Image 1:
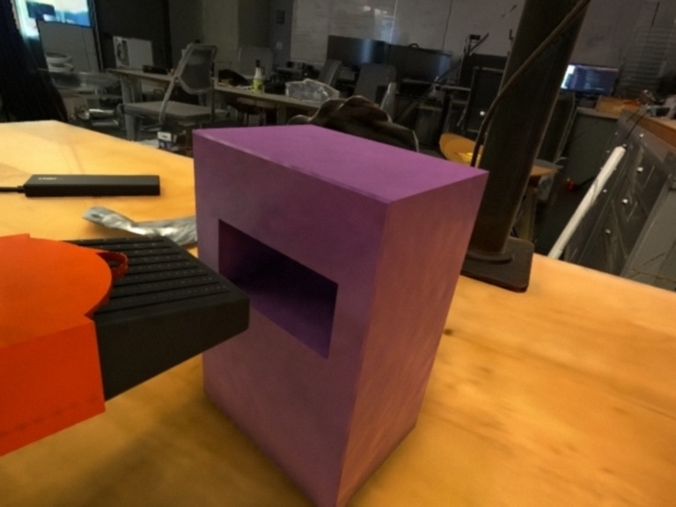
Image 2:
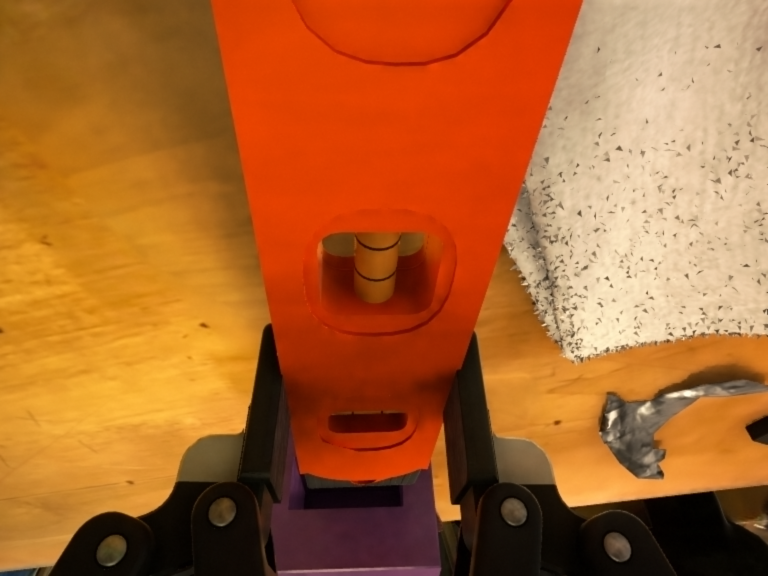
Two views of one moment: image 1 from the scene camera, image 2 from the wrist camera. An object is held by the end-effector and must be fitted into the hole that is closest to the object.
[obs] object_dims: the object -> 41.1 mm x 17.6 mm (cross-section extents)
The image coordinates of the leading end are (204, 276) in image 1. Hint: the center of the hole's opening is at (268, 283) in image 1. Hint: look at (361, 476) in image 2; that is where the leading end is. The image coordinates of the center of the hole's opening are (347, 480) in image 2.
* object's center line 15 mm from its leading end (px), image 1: (139, 293)
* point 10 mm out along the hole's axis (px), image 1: (236, 297)
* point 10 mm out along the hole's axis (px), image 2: (345, 470)
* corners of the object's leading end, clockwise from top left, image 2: (308, 466), (412, 462), (414, 485), (307, 489)
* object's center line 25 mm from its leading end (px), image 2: (363, 449)
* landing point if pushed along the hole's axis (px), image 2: (362, 491)
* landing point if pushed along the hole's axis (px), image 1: (253, 259)
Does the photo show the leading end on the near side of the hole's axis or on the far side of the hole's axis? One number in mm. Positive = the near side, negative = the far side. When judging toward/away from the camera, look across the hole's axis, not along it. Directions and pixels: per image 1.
-3
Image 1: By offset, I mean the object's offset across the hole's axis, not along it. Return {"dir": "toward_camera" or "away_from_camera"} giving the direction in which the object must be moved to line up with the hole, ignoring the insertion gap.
{"dir": "toward_camera"}
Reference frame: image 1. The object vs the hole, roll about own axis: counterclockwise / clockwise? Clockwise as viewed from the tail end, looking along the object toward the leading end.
counterclockwise
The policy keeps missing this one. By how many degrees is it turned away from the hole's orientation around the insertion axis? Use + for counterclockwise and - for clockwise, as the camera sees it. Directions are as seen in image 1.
2.0°
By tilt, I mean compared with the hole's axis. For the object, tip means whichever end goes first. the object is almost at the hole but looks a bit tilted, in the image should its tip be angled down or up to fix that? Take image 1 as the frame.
its tip should be angled up.
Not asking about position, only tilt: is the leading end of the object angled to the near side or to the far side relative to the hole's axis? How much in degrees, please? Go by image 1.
1.2° to the near side
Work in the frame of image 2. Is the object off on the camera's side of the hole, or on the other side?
the camera's side
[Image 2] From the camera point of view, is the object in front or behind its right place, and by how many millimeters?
In front, 5 mm
